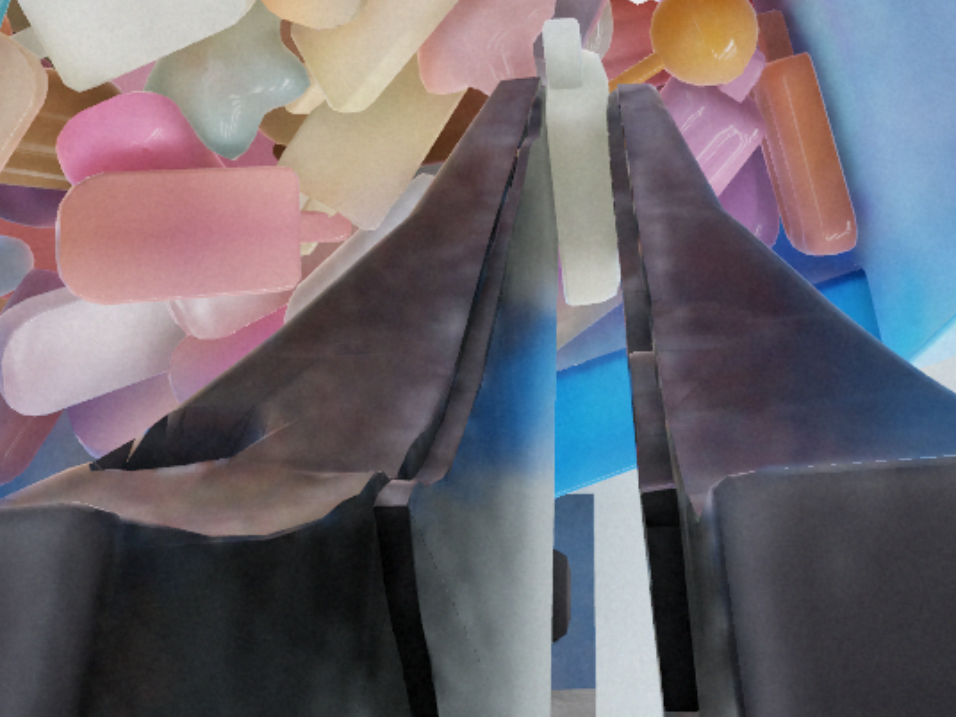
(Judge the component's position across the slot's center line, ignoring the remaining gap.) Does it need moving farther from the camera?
Yes.
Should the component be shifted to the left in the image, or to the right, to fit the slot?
It should be shifted to the left.
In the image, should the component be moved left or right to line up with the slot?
Left
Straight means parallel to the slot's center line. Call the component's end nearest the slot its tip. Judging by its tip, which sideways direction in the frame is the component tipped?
Right
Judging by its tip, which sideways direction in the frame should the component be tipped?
Left
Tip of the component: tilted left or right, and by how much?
Right by 5°
